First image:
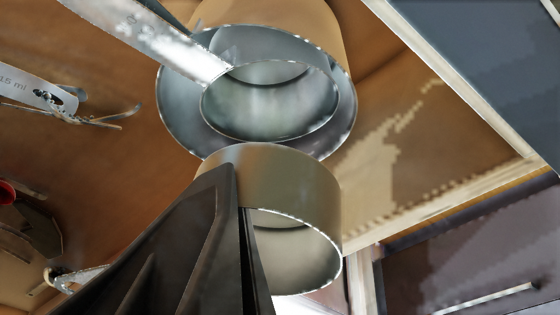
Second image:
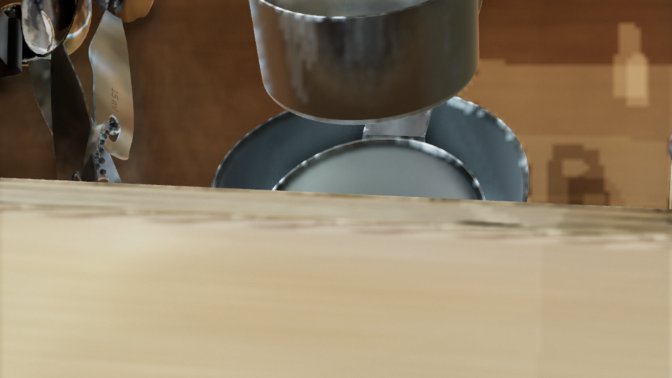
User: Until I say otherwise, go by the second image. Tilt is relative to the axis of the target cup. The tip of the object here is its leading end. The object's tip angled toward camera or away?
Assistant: toward
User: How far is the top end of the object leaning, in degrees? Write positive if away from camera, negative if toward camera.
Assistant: +5.1°
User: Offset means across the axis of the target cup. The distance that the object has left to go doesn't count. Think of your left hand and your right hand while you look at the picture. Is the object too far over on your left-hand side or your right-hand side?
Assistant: It's too far over on the right-hand side.
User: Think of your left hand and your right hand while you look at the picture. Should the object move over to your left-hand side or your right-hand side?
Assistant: It should move over to the left-hand side.
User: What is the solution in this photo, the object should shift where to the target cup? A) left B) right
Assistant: A
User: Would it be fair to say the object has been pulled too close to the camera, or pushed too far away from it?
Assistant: pulled
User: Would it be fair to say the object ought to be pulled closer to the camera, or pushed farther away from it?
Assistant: pushed
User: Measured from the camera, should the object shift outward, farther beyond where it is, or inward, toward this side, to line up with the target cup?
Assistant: Outward
